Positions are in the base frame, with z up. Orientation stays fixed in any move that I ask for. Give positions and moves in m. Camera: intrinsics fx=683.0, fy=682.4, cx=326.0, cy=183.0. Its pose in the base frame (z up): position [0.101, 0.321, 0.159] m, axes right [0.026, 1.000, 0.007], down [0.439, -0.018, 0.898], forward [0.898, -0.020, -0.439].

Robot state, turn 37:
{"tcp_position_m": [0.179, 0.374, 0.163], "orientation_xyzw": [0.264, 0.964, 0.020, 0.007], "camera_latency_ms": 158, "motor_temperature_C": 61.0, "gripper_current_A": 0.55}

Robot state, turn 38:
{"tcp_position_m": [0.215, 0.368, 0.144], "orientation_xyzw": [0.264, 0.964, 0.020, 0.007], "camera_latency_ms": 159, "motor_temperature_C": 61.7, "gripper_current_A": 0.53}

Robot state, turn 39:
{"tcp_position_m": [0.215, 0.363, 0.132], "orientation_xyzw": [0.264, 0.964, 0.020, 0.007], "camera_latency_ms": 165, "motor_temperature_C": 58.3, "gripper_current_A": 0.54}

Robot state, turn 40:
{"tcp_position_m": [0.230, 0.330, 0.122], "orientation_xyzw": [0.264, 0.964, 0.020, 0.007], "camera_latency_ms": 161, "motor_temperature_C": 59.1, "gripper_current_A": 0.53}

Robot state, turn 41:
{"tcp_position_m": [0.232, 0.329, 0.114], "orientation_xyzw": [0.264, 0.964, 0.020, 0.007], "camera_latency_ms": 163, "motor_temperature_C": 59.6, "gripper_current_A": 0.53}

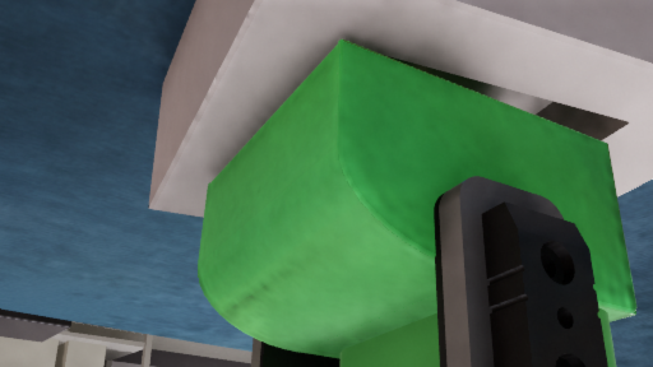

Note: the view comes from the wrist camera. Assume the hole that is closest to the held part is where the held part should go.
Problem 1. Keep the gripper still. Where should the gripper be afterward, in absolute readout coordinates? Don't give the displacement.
[0.232, 0.329, 0.114]
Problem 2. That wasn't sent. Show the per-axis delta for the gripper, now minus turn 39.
[0.017, -0.034, -0.018]
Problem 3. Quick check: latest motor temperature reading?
59.6 C
